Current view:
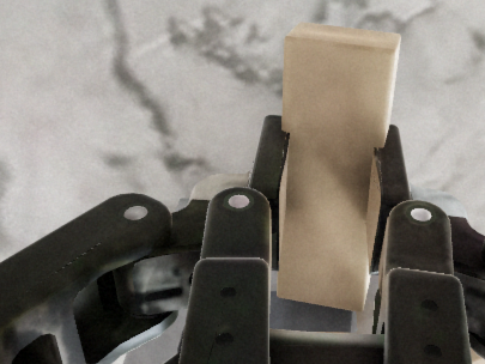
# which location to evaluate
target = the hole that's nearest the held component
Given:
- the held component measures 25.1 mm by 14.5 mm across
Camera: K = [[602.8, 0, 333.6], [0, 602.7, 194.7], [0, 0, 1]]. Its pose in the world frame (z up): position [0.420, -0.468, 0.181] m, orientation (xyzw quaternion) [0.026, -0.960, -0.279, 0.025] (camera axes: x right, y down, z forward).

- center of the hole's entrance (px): (309, 311)
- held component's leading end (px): (324, 290)
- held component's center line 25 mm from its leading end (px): (329, 218)
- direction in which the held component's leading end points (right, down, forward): [-0.07, 0.86, 0.51]
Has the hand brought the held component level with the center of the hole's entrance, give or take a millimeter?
yes
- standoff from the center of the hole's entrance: 0.0004 m
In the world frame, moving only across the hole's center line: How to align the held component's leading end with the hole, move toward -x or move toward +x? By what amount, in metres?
+x, 0.0043 m
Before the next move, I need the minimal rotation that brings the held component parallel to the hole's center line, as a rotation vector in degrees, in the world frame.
[-2, 0, 1]
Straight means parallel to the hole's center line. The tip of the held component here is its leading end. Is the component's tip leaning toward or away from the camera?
It's leaning toward the camera.
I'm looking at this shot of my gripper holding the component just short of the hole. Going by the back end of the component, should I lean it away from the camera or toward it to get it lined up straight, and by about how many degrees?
Toward the camera, 1.8°
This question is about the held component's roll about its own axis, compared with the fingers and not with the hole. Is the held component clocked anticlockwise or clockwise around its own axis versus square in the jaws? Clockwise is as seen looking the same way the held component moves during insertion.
clockwise
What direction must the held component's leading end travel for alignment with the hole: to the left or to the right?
left
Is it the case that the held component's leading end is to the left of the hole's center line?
no
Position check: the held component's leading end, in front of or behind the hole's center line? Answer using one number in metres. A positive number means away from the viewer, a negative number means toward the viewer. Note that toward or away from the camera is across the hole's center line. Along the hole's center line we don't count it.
+0.0086
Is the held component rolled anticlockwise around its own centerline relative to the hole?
no
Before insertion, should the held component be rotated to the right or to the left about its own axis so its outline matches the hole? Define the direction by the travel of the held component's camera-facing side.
right
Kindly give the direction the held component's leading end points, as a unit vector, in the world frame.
[0.01, 1.00, 0.03]
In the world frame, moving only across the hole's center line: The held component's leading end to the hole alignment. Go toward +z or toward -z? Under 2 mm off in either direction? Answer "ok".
+z
